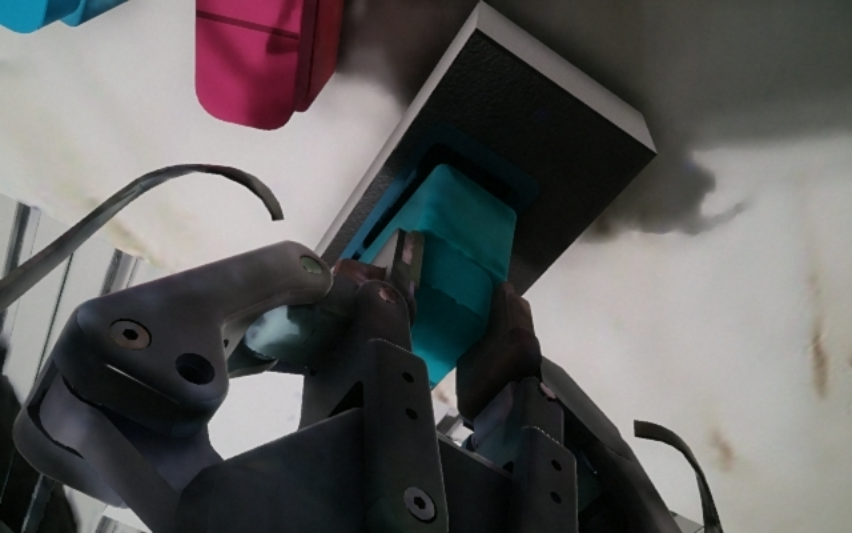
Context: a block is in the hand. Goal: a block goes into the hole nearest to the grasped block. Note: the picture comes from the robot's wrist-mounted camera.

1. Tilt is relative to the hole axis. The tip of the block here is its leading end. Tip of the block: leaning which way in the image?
Right
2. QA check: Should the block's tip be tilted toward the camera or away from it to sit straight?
The tip should be tilted 3° away from the camera.
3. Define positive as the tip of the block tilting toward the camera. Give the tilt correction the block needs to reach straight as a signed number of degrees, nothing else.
-3
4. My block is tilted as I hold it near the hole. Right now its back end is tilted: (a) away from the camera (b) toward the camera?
a
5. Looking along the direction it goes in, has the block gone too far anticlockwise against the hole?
No
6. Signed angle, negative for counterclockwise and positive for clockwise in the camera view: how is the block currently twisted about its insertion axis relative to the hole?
3°
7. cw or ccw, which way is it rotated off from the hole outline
cw
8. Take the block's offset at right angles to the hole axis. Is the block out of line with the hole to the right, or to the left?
right
